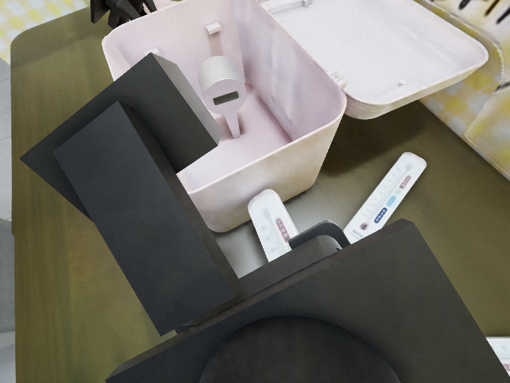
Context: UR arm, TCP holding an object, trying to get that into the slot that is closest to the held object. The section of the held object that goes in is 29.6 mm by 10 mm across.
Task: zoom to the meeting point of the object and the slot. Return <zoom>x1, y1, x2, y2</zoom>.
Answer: <zoom>100, 30, 370, 300</zoom>
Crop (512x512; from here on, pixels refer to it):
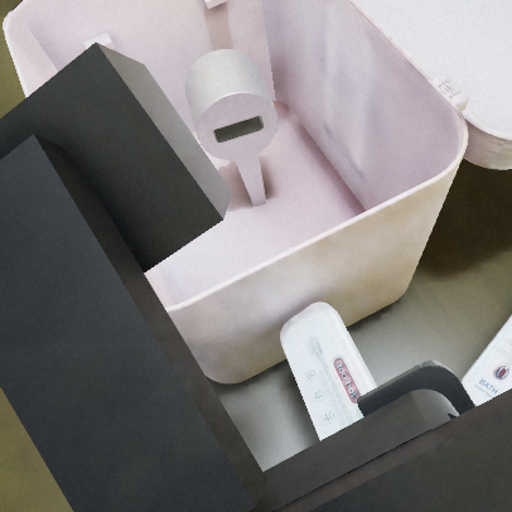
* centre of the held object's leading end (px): (303, 315)
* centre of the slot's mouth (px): (238, 129)
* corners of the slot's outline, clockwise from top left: (212, 130), (261, 114), (264, 129), (217, 144)
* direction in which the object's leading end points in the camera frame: [-0.33, -0.73, 0.60]
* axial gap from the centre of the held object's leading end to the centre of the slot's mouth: 126.2 mm
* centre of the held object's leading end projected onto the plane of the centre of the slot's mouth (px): (239, 131)
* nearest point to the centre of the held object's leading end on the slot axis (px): (303, 314)

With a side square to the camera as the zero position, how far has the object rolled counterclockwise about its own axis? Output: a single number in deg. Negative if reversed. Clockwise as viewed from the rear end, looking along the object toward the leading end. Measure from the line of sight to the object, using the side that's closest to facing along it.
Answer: 16

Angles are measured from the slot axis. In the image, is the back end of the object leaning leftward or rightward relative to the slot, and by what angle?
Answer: Rightward, 5°

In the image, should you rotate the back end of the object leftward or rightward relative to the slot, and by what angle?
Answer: Leftward, 5°

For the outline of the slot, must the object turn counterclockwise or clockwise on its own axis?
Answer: clockwise

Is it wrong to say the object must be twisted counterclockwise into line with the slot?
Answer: Yes

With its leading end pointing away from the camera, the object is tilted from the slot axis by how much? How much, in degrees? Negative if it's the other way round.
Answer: 13

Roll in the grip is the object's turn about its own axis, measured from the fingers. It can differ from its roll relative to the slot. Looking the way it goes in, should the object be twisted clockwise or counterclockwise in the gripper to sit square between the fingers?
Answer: It should be twisted clockwise in the gripper.

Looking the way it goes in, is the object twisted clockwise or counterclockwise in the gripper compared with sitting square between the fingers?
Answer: It's twisted counterclockwise in the gripper.
